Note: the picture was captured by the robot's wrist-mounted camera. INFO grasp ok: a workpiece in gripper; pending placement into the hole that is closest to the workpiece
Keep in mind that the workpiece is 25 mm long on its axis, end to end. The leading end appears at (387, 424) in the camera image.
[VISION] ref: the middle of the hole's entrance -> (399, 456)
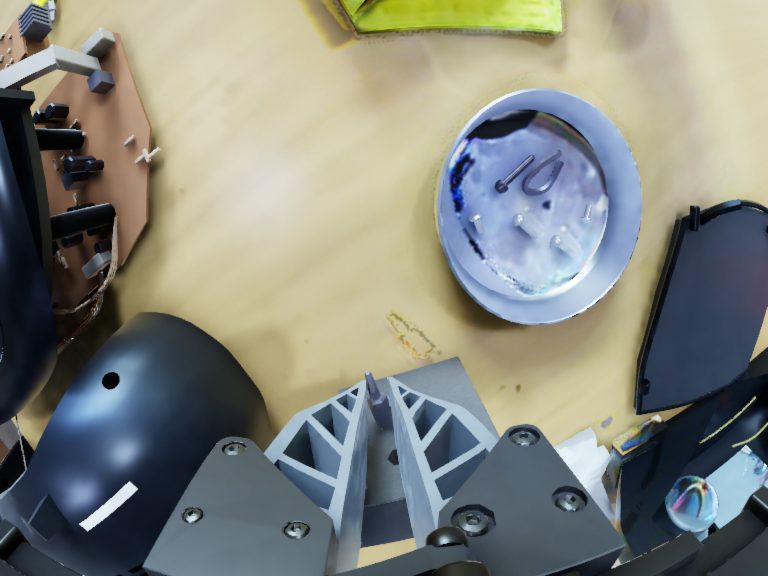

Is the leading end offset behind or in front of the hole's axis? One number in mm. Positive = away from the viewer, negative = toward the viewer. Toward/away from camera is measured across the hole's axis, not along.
16.9

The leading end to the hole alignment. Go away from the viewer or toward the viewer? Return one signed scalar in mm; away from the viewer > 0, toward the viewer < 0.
-16.9

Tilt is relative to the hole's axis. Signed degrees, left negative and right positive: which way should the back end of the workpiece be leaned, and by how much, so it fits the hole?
+2°

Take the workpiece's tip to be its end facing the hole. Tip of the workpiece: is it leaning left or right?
Right.
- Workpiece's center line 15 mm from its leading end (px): (374, 394)
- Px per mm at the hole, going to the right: 3.1
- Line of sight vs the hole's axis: 44°
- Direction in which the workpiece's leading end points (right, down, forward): [0.30, 0.89, 0.33]

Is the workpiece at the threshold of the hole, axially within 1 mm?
Yes
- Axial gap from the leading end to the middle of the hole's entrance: 0.7 mm
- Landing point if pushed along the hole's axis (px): (388, 425)
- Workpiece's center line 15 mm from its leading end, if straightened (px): (376, 393)
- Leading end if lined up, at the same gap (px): (398, 454)
